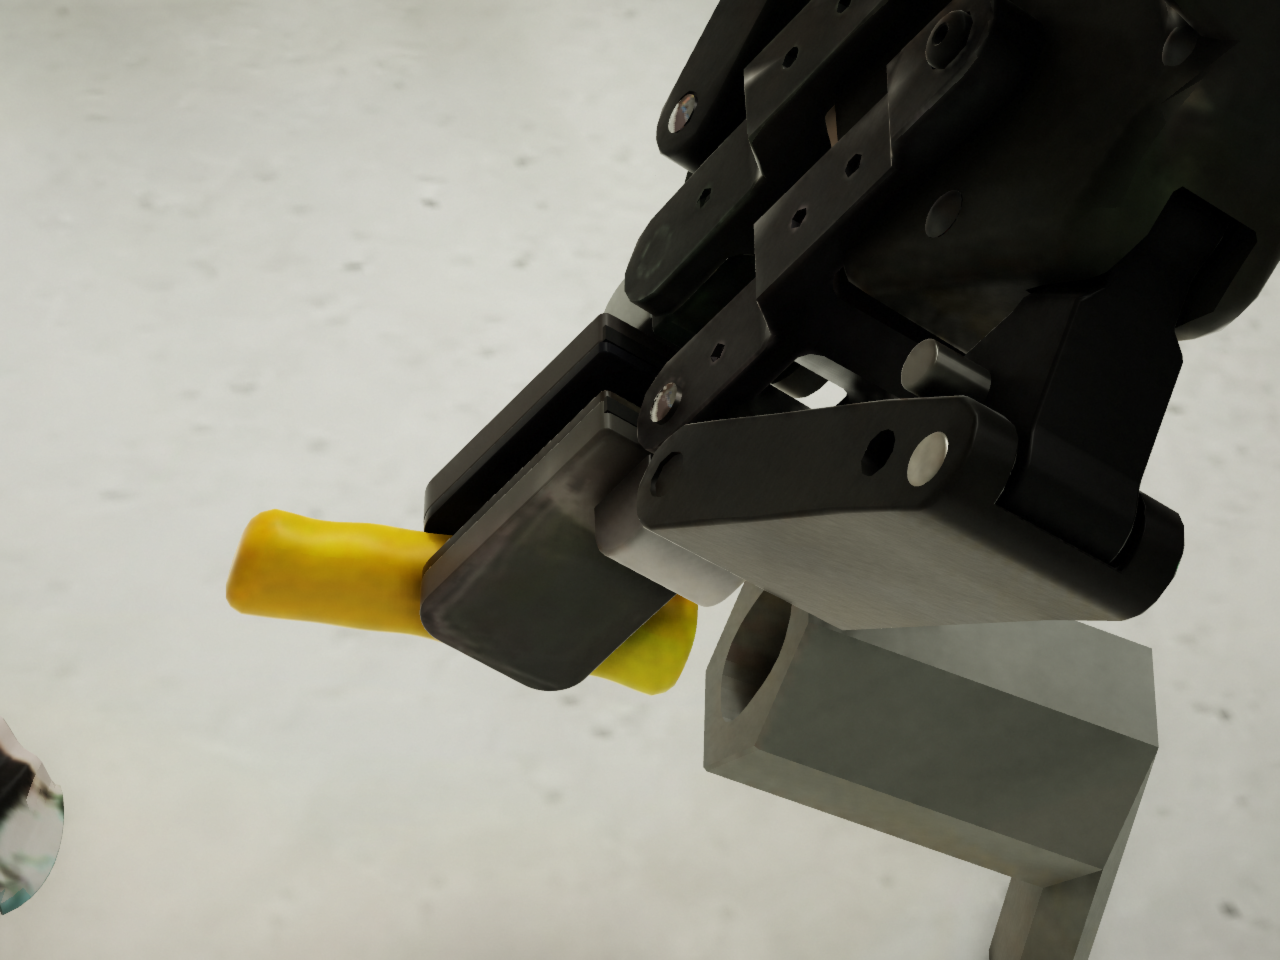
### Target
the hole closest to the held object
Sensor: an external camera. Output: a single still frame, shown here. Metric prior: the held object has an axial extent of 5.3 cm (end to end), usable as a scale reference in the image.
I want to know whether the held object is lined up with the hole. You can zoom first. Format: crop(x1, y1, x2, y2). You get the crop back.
crop(210, 190, 980, 960)
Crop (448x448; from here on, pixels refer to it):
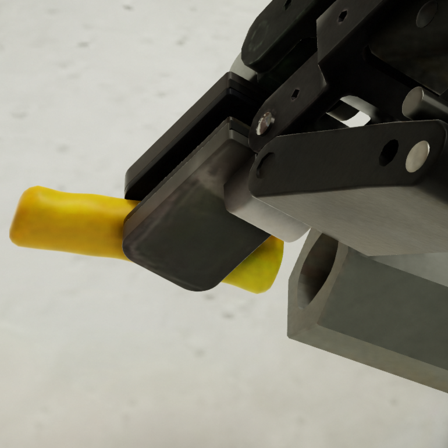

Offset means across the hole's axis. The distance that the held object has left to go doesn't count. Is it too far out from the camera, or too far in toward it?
Too far in toward the camera, 5.0 mm.

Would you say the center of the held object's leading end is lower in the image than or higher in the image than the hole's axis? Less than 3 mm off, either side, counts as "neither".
neither

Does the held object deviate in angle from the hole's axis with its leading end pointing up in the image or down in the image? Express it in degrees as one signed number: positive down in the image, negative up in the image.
-8.5

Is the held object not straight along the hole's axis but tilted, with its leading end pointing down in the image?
no

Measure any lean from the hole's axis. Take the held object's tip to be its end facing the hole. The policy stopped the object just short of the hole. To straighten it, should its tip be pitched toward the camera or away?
Its tip should be pitched away from the camera.

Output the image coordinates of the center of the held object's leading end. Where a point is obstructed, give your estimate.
[279, 263]

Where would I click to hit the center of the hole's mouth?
[317, 266]

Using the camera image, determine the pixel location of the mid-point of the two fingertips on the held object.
[165, 238]

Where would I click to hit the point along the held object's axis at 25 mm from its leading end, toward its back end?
[155, 239]

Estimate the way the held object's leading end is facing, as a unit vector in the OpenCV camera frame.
[0.96, 0.19, 0.20]

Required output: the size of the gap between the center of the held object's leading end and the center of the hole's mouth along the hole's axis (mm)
9.2

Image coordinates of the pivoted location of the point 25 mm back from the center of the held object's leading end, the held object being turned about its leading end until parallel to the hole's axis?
[163, 222]

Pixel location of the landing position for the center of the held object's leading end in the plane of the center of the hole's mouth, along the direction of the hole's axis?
[321, 278]

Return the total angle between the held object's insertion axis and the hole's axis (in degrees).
9.9
